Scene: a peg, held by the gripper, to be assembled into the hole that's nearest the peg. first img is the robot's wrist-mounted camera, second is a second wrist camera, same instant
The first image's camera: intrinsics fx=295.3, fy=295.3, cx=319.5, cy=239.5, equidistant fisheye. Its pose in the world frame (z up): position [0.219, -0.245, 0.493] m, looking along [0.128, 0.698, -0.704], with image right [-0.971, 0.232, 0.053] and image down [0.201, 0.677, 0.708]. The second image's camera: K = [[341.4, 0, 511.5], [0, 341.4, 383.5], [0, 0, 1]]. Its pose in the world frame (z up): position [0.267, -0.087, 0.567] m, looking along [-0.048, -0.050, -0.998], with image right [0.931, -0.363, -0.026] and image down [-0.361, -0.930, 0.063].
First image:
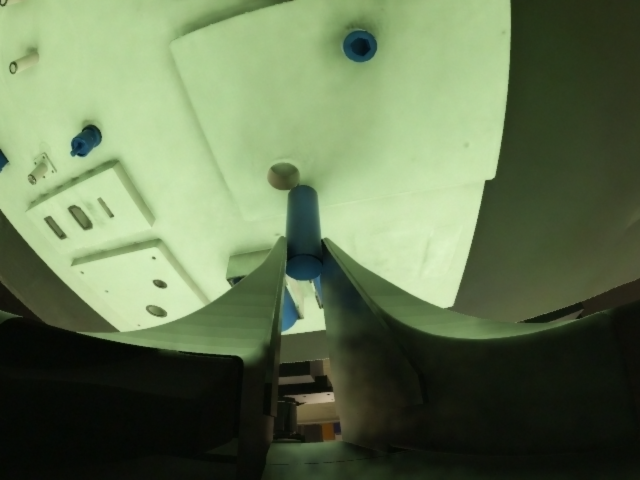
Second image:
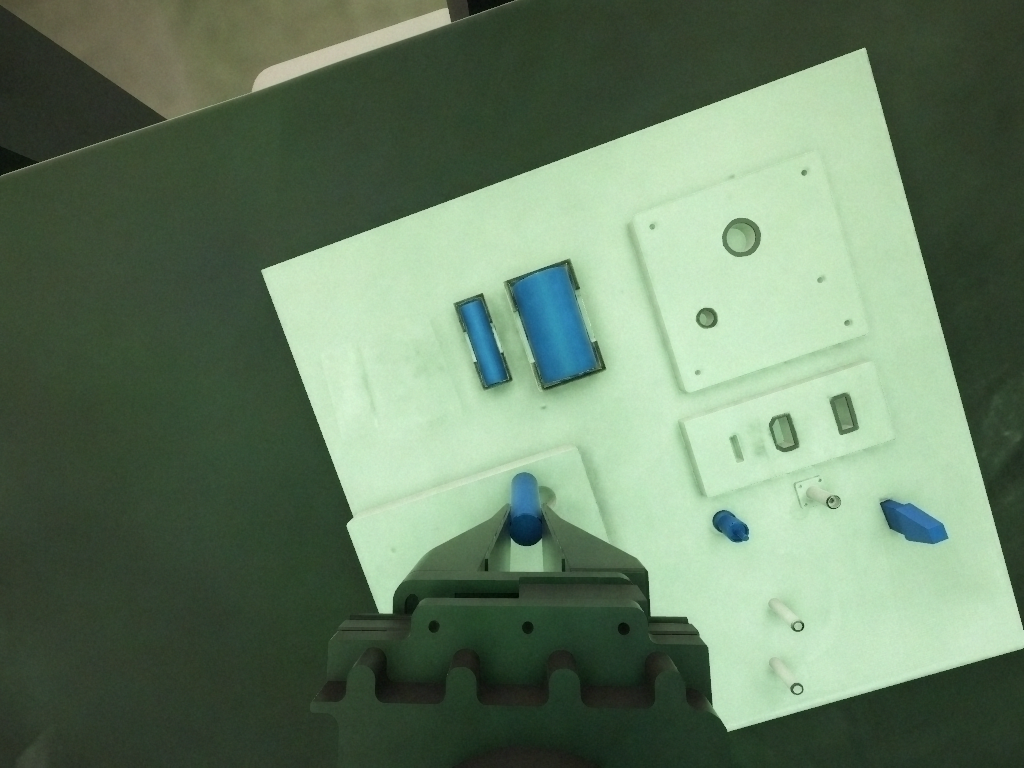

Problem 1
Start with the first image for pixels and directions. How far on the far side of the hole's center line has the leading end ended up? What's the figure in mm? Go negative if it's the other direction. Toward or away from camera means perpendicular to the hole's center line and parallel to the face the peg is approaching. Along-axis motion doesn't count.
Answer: 10.7
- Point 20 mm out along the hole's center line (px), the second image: (544, 514)
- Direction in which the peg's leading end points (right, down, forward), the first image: [-0.05, -0.67, 0.74]
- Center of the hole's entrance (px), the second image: (542, 499)
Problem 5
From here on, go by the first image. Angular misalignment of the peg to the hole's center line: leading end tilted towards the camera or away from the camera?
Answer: Away
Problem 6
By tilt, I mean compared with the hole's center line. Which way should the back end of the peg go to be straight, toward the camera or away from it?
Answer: Away from the camera, by 2.9°.
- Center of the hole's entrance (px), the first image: (283, 176)
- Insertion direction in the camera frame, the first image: [-0.05, -0.71, 0.70]
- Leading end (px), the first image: (302, 197)
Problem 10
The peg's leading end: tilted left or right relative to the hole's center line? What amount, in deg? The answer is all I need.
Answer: Right, 0.3°
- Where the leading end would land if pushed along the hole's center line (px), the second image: (524, 483)
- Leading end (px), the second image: (524, 484)
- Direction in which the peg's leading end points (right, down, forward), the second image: [0.02, -0.11, 0.99]
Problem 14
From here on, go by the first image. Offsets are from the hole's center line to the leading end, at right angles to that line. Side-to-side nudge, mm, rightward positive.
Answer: -10.2 mm
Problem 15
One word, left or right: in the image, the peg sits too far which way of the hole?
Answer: right
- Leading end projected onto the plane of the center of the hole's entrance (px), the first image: (302, 194)
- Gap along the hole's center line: 2.7 mm
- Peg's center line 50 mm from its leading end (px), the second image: (526, 530)
